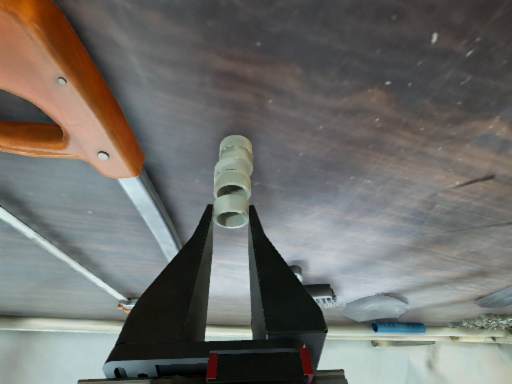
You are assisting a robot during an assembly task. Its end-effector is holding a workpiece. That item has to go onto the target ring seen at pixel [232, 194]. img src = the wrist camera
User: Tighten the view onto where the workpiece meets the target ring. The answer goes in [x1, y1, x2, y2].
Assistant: [170, 160, 270, 260]
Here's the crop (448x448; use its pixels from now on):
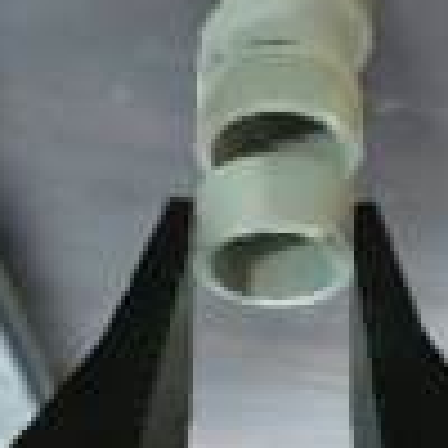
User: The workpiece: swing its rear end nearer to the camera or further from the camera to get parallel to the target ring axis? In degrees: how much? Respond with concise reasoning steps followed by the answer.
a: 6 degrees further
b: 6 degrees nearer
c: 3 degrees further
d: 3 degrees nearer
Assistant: If it were straight, the workpiece would be seen about 54° from end-on
It's seen about 57° from end-on
Its rear end leans 57 - 54 = 3° further from the camera, so its leading end points nearer to the camera
Answer: d
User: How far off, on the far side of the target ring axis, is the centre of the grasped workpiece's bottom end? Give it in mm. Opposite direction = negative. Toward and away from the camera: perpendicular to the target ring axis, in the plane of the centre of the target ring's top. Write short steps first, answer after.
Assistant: Leading end at (277, 198), target ring at (278, 155)
Gap along the axis ≈ 1.3 mm
Pushed straight on, it lands at (277, 190)
Its miss has a component of 35.5 px further from the camera
Scale that way ≈ 4.7 px/mm
Offset = 35.5 / 4.7 = 7.6 mm
Answer: 7.6
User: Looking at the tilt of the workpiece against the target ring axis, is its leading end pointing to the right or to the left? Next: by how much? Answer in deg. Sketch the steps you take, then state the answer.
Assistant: Leading end at (277, 198)
10 mm back along its center line: (275, 265)
If it were straight, that would be at (276, 262)
The difference has a component of 0.3 px to the left
At about 7.94 px/mm, that's 0.3 / 7.94 = 0.0 mm
Its rear end leans asin(0.0 / 10) = 0° that way
Answer: 0 degrees
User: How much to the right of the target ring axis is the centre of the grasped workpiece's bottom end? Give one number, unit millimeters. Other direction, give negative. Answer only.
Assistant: -0.1
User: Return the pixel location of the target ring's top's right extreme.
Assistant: (362, 156)
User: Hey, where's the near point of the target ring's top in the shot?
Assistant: (279, 100)
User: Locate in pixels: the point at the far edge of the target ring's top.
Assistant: (277, 204)
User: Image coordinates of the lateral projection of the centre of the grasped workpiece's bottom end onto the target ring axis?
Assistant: (278, 163)
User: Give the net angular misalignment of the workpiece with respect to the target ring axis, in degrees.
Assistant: 3
